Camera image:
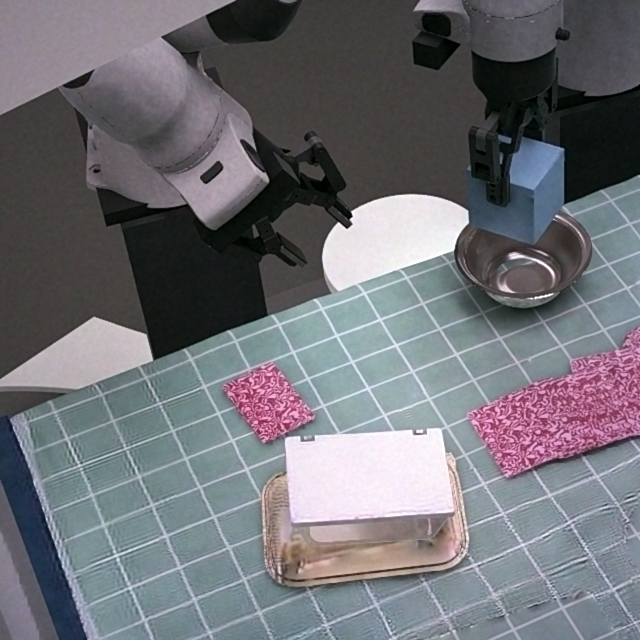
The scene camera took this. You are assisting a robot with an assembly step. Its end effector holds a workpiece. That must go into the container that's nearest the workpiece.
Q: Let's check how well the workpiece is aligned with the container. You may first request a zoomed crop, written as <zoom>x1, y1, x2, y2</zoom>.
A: <zoom>360, 120, 640, 400</zoom>
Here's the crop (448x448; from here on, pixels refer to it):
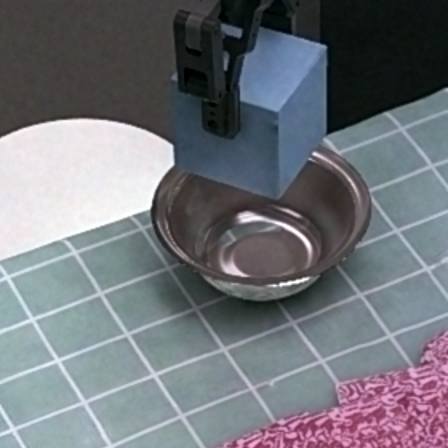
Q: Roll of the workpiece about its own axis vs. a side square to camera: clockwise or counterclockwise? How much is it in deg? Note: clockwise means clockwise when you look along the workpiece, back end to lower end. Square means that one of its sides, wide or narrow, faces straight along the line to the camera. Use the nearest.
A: Clockwise, 27°
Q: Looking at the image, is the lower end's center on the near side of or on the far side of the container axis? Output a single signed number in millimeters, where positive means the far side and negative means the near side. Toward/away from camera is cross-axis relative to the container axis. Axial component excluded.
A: 1.1
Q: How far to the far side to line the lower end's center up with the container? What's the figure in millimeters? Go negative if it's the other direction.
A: -1.1
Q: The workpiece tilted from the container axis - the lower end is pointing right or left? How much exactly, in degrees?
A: Left, 1°
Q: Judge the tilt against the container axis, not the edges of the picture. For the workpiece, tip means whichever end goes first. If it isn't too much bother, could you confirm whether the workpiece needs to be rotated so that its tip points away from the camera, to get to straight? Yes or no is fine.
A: Yes
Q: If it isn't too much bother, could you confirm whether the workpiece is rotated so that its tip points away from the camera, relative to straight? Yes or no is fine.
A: No
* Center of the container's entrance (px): (260, 208)
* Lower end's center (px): (250, 151)
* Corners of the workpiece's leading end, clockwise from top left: (223, 102), (327, 134), (278, 201), (172, 168)
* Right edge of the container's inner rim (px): (368, 205)
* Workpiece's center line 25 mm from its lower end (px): (250, 119)
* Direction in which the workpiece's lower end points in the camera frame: [0.08, 0.72, 0.69]
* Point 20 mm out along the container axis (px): (260, 184)
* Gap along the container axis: 47.7 mm
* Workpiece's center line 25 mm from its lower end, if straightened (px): (249, 120)
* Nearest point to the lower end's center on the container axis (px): (259, 152)
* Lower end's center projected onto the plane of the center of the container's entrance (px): (251, 206)
